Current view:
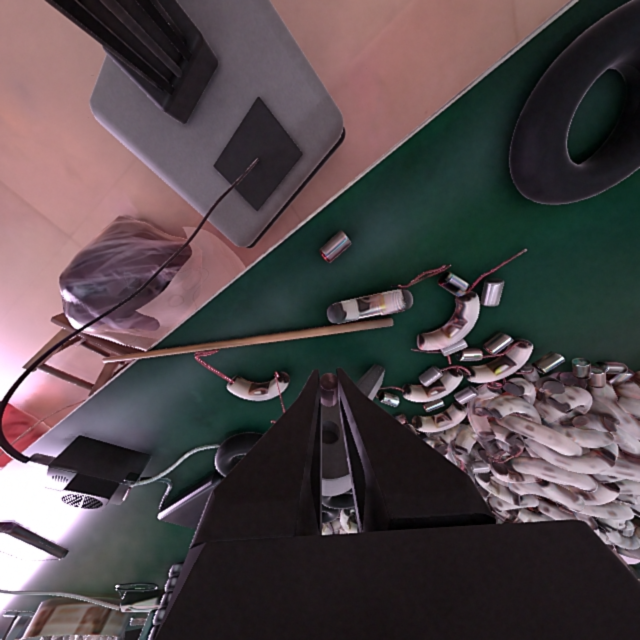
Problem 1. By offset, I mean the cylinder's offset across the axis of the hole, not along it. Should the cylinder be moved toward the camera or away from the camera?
toward the camera
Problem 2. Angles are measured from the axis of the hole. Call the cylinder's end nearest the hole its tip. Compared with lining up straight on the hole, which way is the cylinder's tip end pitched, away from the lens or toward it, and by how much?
Away from the lens, 10°
